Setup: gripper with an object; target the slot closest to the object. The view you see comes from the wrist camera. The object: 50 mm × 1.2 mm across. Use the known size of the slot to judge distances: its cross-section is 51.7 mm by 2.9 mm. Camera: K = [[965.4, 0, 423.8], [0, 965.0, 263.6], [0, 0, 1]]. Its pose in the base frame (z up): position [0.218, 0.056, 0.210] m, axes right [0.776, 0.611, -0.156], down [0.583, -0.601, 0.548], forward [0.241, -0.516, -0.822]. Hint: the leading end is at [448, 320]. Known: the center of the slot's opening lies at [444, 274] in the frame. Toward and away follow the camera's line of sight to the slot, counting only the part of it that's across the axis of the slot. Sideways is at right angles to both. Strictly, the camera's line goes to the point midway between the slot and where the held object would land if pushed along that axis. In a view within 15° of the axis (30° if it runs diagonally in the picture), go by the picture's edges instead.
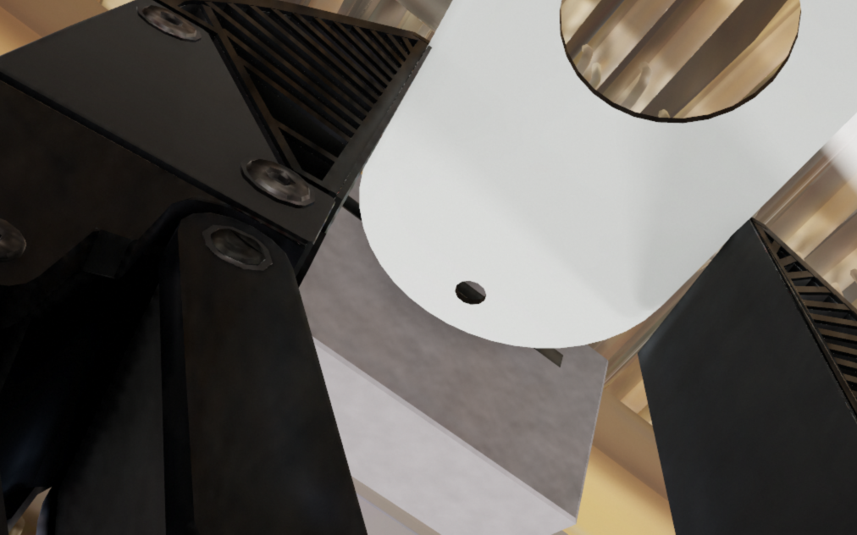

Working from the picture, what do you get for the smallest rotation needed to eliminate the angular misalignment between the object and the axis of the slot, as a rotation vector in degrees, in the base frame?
[3, 2, -11]
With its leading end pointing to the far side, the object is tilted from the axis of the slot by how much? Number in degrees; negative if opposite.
2
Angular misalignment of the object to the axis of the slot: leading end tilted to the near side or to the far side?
Far side
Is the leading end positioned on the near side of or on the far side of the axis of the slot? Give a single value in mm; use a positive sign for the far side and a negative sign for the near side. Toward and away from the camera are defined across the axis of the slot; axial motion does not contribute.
-27.0
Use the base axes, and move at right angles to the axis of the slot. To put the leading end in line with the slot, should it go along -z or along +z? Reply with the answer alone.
-z
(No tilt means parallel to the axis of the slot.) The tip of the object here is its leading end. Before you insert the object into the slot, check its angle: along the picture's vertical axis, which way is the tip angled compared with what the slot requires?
Down
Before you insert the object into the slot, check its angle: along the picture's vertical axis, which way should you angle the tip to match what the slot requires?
Up
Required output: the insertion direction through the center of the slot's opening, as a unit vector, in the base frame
[0.00, -0.98, -0.22]
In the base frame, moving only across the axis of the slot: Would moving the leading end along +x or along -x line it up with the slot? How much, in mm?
3.7 mm +x
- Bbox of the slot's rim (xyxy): [339, 194, 542, 350]
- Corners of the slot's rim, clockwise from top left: [344, 194], [542, 340], [539, 350], [339, 203]
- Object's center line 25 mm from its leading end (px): [519, 226]
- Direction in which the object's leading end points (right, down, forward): [-0.41, 0.60, 0.68]
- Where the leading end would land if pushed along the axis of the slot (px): [387, 365]
